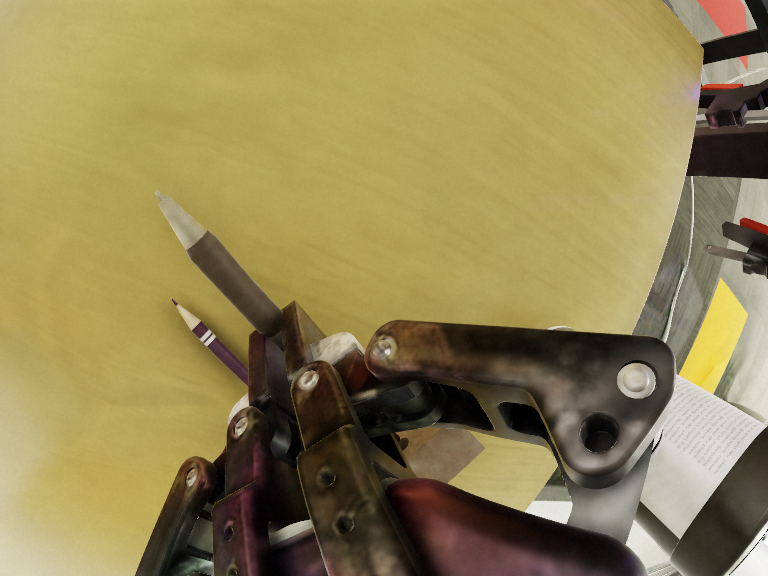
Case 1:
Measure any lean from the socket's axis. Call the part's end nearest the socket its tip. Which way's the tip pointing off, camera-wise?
Away from the camera.
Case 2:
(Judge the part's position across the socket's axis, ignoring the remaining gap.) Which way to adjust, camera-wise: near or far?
Far.
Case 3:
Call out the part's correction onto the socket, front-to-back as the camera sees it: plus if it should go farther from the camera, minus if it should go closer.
+1.8 mm
